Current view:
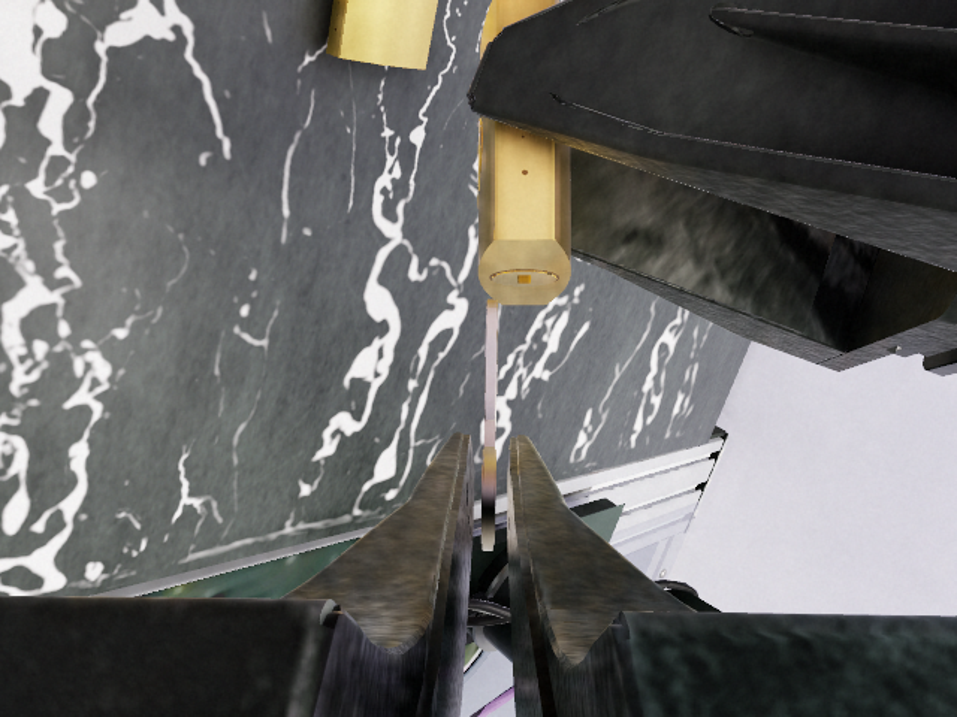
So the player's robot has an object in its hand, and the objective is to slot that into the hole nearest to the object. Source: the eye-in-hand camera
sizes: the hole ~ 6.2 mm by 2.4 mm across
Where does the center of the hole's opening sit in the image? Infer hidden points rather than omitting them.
(524, 279)
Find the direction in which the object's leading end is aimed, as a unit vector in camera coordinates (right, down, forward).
[0.02, -0.99, 0.15]
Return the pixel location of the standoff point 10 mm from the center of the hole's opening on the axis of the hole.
(524, 337)
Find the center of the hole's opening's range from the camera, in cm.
14.9 cm
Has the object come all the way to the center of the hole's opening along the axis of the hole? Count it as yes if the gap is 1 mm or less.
No
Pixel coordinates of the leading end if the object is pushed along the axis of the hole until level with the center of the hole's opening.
(492, 279)
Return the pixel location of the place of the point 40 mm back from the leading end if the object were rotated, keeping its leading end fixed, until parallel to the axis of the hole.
(490, 539)
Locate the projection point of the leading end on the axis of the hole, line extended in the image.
(524, 300)
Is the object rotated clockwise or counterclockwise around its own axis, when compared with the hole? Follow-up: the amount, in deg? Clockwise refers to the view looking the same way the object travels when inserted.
Clockwise, 1 degree
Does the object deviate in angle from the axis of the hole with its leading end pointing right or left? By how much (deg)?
Right, 1 degree
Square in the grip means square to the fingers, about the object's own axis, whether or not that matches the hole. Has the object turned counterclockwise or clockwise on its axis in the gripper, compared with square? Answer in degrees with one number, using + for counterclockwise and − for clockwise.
+1
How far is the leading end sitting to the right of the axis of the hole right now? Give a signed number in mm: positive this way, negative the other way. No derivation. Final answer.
-5.4
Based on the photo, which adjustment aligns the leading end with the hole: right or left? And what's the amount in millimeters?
Right, 5.4 mm
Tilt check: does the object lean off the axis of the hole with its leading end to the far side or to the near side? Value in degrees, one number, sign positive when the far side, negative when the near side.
+1
